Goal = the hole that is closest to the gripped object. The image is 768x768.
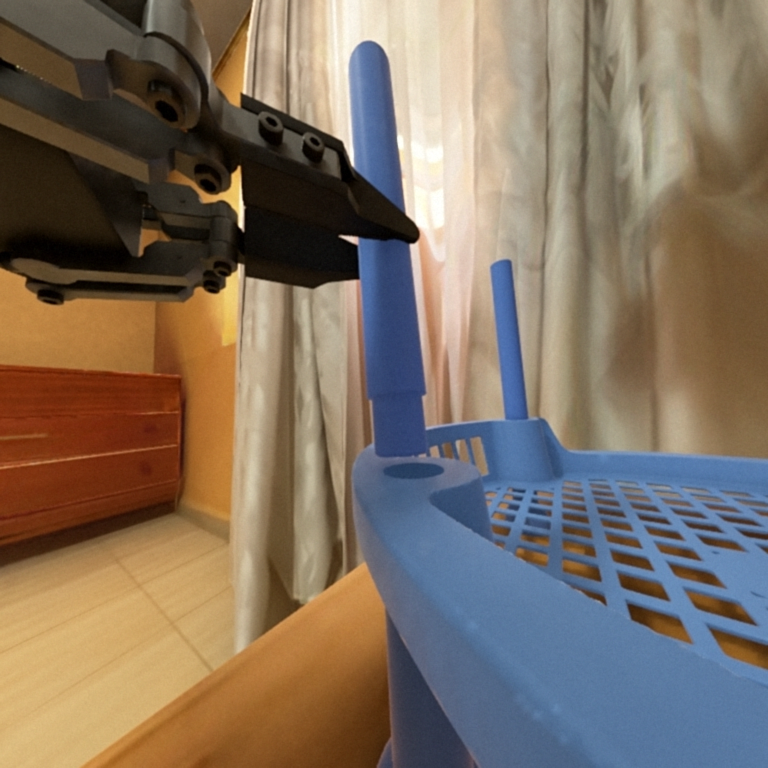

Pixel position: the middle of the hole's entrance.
[413, 469]

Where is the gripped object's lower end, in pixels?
[401, 455]

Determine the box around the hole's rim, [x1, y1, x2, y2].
[383, 462, 444, 478]

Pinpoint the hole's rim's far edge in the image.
[412, 462]

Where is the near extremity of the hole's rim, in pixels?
[414, 478]

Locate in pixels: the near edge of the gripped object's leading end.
[401, 457]

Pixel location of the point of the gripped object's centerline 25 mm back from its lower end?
[395, 383]

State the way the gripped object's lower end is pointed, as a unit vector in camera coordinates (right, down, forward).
[0.07, 0.97, -0.22]

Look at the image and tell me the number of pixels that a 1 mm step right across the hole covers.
3.2

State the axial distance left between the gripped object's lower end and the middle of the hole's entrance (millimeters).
3

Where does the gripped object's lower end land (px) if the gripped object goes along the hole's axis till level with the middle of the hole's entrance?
[402, 465]

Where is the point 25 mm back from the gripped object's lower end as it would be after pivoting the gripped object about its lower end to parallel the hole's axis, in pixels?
[397, 381]

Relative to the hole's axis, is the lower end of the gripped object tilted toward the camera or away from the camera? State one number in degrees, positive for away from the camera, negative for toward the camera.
-7.0

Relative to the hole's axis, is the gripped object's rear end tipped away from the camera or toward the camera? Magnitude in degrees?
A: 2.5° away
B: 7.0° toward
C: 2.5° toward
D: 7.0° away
D

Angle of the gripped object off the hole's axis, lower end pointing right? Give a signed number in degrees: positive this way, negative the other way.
1.6

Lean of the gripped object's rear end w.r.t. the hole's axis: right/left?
left

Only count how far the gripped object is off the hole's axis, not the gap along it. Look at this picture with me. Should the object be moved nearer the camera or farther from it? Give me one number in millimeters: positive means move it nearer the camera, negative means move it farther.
+6 mm

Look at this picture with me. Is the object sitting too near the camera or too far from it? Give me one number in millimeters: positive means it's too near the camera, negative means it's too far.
-6 mm
